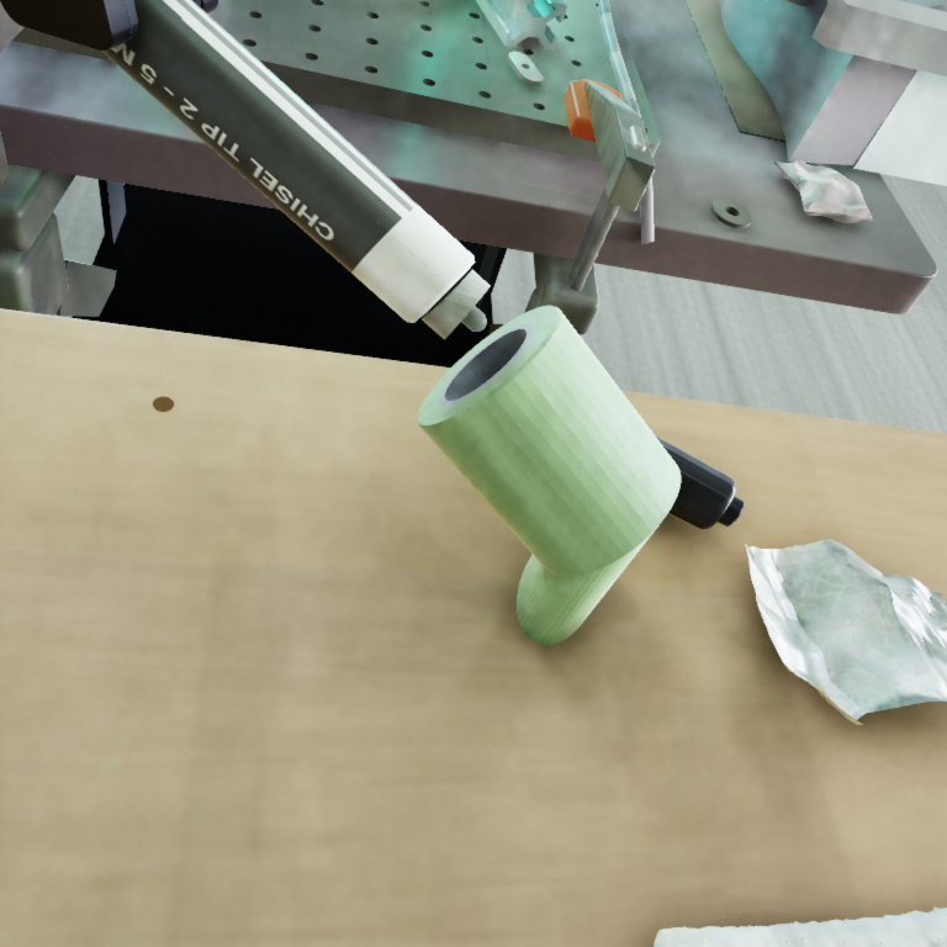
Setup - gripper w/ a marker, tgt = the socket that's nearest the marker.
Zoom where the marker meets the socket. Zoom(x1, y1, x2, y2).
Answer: zoom(220, 0, 760, 540)
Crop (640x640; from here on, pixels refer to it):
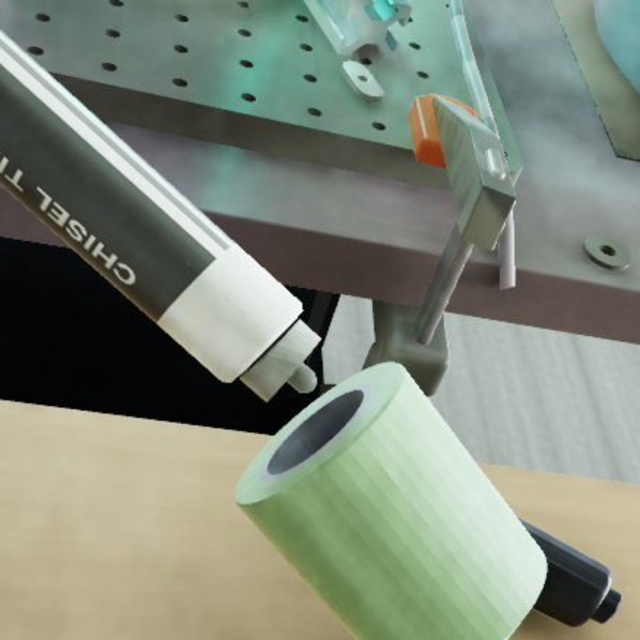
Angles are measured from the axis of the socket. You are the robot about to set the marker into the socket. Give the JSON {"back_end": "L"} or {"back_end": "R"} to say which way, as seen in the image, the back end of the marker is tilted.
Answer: {"back_end": "L"}
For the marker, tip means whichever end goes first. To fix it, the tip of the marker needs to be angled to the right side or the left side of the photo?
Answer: It needs to be angled to the left side.
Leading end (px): (313, 389)
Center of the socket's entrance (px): (315, 431)
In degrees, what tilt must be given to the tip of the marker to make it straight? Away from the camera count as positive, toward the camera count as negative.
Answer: +9.2°
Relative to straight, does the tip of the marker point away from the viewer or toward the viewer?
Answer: toward
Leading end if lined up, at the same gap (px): (293, 404)
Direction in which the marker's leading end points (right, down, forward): [0.74, 0.65, 0.17]
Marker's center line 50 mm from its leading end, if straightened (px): (92, 113)
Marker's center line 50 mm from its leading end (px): (63, 160)
